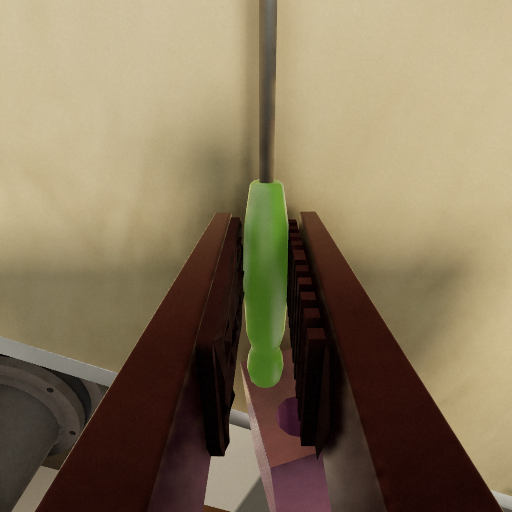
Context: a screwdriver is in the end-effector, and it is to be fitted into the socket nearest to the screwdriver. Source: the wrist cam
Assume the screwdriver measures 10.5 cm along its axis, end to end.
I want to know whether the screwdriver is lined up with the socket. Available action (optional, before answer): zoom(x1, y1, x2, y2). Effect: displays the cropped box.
zoom(140, 200, 410, 470)
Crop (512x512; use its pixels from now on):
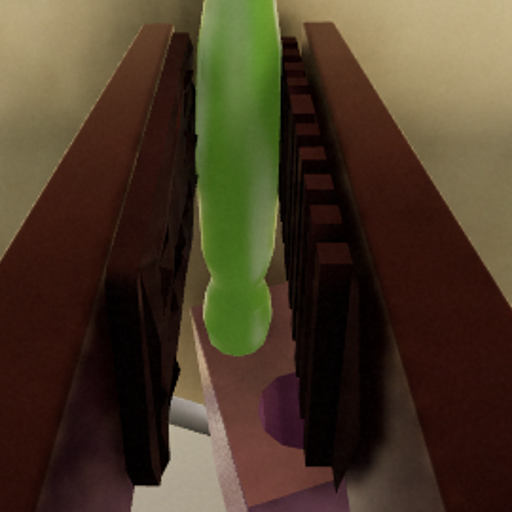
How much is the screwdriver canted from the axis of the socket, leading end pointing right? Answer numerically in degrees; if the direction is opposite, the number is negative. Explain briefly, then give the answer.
Leading end at (237, 334)
30 mm back along its center line: (238, 166)
If it were straight, that would be at (216, 164)
The difference has a component of 22.0 px right
At about 7.69 px/mm, that's 22.0 / 7.69 = 2.9 mm
Its rear end leans asin(2.9 / 30) = 6° that way, so its leading end points left
=> -6
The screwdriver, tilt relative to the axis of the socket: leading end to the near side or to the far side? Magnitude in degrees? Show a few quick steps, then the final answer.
If it were straight, the screwdriver would be seen about 44° from end-on
It's seen about 43° from end-on
Its rear end leans 44 - 43 = 1° to the near side, so its leading end points to the far side
=> 1° to the far side
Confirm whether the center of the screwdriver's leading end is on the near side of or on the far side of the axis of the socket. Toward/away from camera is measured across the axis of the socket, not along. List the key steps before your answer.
Leading end at (237, 334), socket at (301, 408)
Gap along the axis ≈ 7.4 mm
Pushed straight in, it lands at (241, 369)
Its miss has a component of 43.0 px to the far side
Scale that way ≈ 5.66 px/mm
Offset = 43.0 / 5.66 = 7.6 mm
=> Far side
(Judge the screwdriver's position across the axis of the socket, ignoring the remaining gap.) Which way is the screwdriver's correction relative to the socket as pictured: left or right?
Right
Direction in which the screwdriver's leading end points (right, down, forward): [0.01, 0.90, 0.44]
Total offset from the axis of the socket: 11.4 mm
